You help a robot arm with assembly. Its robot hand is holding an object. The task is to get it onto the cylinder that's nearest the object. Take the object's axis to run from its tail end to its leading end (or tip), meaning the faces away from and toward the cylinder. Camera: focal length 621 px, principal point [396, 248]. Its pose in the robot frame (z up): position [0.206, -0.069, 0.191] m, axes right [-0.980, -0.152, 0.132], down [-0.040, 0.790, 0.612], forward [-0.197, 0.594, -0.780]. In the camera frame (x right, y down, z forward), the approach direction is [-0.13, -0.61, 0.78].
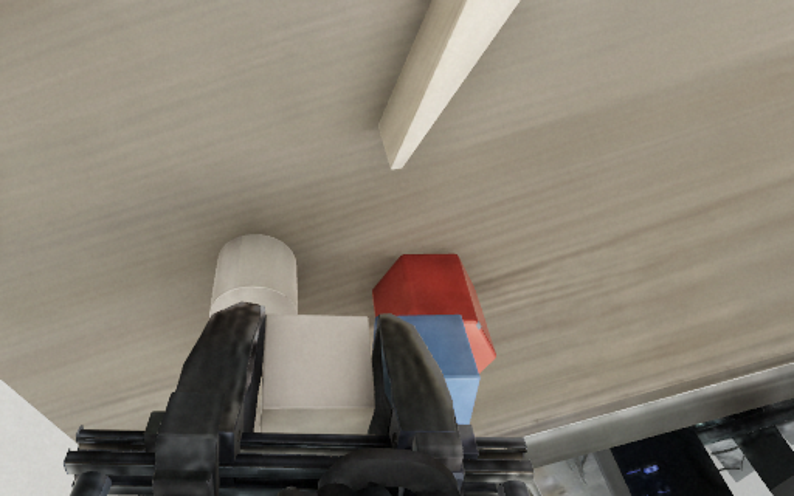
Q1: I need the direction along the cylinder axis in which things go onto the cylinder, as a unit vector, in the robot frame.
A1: [0.00, 0.00, -1.00]
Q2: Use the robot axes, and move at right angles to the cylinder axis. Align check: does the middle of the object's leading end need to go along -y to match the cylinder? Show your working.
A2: Move right ≈ -18.3 mm, along [-1.00, -0.03, 0.00]
Move farther from the camera ≈ 3.0 mm, along [-0.03, 1.00, 0.00]
y: -18.3 × -0.03 + 3.0 × 1.0 = 3.5 mm
So: no
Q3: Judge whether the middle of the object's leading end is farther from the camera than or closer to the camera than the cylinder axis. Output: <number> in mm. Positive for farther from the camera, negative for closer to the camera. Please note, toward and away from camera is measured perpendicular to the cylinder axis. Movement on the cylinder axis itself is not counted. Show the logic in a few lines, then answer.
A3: Leading end at [309, 373], cylinder at [254, 317]
Gap along the axis ≈ 28.2 mm
Pushed straight on, it lands at [307, 311]
Its miss has a component of 6.3 px closer to the camera
Scale that way ≈ 2.07 px/mm
Offset = 6.3 / 2.07 = 3.0 mm
So: -3.0
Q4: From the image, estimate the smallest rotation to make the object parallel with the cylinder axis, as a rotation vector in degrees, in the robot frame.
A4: [10, 0, 0]
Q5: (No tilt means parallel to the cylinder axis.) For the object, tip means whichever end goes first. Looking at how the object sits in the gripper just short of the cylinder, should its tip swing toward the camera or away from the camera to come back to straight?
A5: Its tip should swing 10° away from the camera.
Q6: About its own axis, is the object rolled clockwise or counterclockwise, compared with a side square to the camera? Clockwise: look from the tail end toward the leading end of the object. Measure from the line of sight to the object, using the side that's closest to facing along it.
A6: clockwise
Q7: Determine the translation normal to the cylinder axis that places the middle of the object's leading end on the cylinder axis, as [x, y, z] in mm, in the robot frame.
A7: [18.2, 3.5, 0.0]
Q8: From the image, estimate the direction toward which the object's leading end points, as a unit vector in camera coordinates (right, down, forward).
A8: [-0.10, -0.74, 0.67]
